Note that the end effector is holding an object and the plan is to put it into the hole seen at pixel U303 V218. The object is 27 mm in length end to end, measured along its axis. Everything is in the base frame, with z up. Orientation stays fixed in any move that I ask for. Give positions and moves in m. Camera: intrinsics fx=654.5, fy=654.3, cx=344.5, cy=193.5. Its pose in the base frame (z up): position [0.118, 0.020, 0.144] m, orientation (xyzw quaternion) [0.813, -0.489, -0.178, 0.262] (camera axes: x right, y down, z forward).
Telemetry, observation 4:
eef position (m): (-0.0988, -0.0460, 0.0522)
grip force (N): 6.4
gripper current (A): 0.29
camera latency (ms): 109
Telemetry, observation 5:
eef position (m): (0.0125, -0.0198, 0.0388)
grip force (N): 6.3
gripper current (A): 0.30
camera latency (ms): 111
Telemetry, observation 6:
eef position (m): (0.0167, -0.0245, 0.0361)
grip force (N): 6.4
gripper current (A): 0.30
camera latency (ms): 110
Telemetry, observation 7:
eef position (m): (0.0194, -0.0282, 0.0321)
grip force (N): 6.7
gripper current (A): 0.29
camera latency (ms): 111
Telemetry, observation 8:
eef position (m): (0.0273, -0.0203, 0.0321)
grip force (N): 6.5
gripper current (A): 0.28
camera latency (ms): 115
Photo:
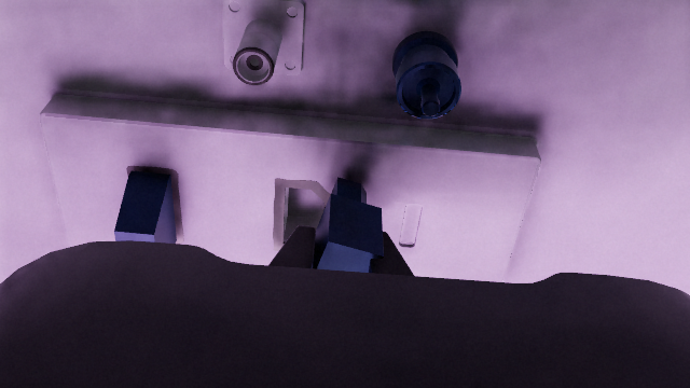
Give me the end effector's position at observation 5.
(0.0125, -0.0198, 0.0388)
